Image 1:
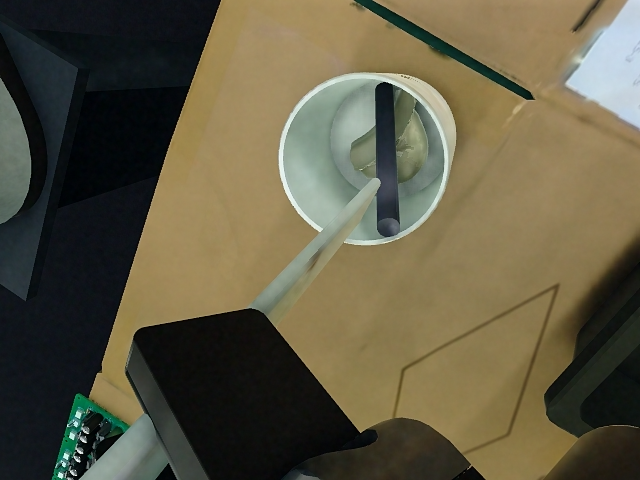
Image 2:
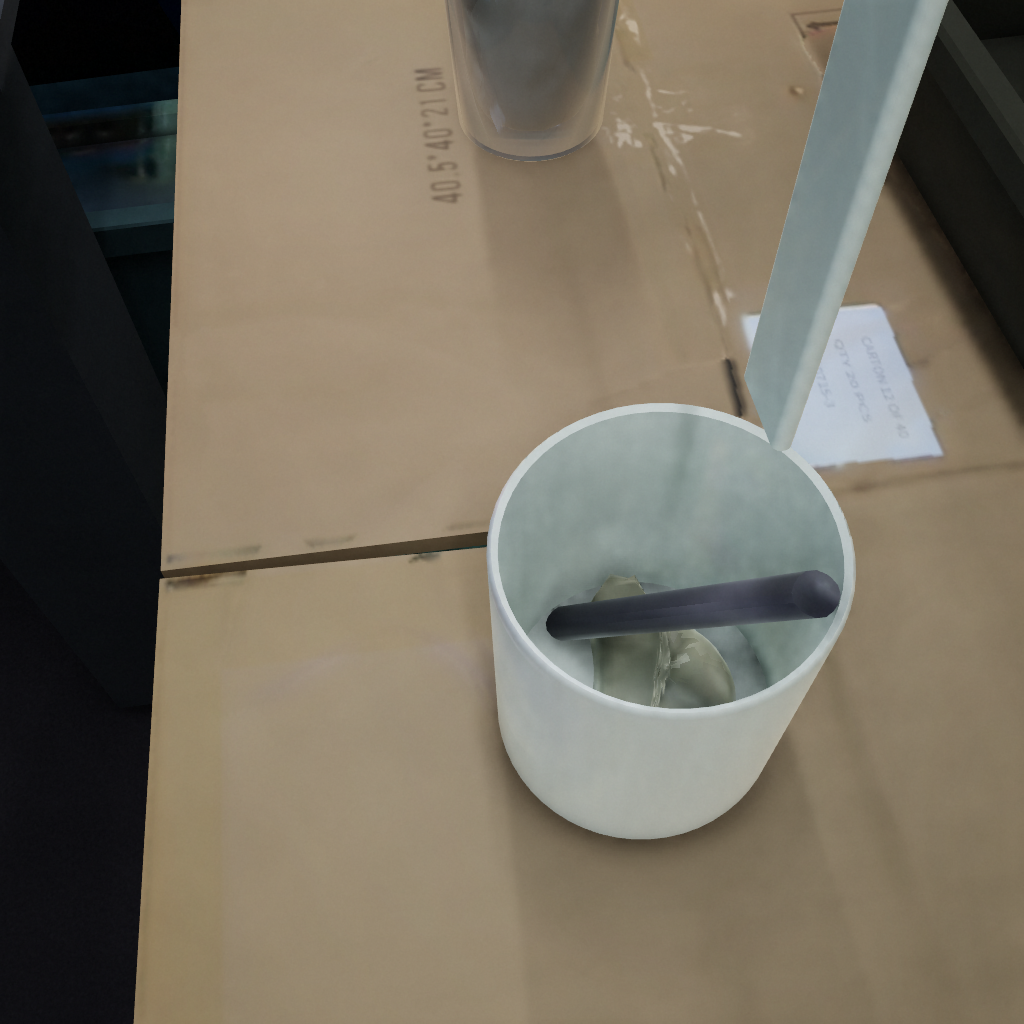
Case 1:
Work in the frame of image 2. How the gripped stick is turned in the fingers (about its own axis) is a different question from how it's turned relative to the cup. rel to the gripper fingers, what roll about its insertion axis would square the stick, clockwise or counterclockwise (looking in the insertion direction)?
counterclockwise
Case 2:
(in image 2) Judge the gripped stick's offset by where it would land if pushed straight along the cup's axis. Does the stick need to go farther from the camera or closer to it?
Closer to the camera, by 6.8 mm.
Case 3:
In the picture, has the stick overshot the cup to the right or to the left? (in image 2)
It has overshot to the right.
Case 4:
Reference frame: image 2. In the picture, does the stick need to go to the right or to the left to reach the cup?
It needs to go to the left.
